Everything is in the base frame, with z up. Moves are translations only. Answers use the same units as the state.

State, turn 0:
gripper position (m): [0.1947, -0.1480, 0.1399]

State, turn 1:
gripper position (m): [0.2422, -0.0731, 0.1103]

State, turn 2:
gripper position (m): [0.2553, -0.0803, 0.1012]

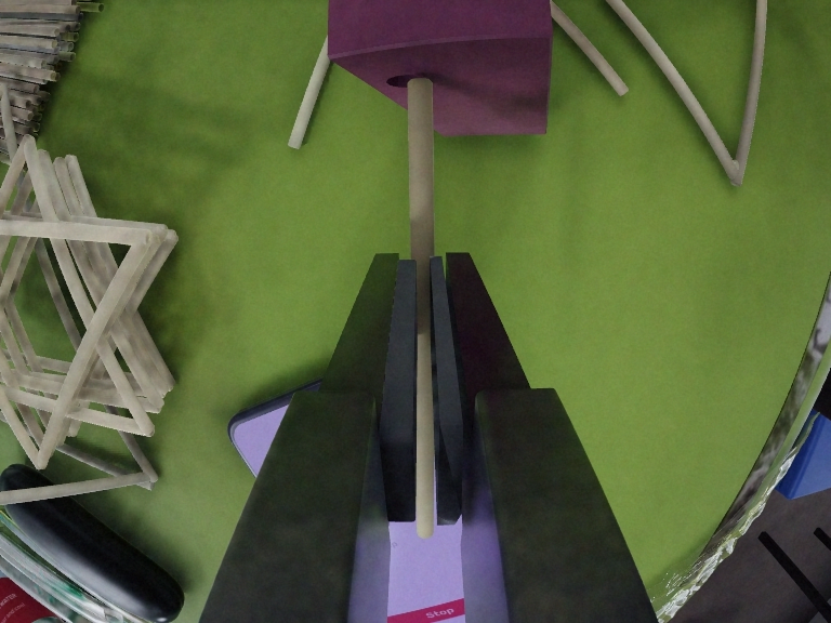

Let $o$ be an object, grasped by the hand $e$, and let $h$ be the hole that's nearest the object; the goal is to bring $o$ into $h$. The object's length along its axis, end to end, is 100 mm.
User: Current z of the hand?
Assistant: 0.1012 m
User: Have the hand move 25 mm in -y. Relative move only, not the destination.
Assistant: [0.0000, -0.0250, 0.0000]
